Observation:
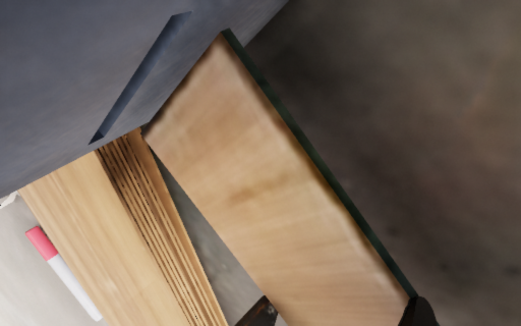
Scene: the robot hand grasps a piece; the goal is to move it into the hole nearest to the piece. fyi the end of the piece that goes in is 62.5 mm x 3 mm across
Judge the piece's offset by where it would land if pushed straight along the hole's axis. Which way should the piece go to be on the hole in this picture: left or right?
left
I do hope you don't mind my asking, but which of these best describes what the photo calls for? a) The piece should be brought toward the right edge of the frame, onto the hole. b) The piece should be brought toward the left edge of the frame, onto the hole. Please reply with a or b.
b
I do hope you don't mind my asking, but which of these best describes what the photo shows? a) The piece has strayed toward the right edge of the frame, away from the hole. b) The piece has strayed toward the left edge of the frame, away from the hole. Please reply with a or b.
a
